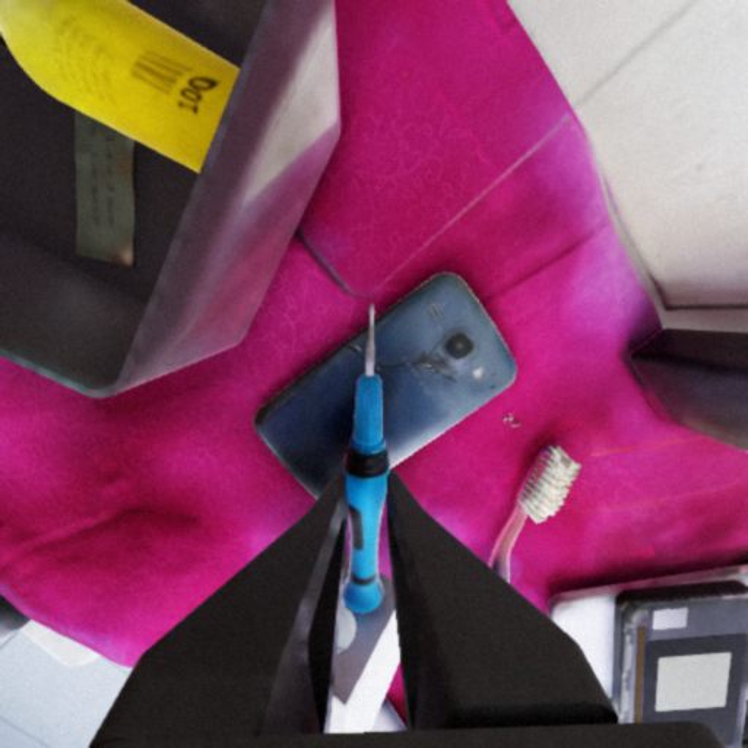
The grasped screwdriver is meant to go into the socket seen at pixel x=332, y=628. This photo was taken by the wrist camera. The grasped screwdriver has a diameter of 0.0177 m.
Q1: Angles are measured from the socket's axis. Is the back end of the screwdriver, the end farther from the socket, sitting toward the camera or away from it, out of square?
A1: Toward the camera
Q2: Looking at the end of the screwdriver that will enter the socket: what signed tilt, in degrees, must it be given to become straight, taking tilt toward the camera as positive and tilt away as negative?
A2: 3.3°
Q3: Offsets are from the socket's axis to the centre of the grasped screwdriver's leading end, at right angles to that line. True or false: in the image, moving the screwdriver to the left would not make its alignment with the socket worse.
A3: True
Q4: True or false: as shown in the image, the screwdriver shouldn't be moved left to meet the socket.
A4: False
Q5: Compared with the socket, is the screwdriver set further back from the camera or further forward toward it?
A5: Further back
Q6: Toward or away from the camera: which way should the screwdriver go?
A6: Toward the camera
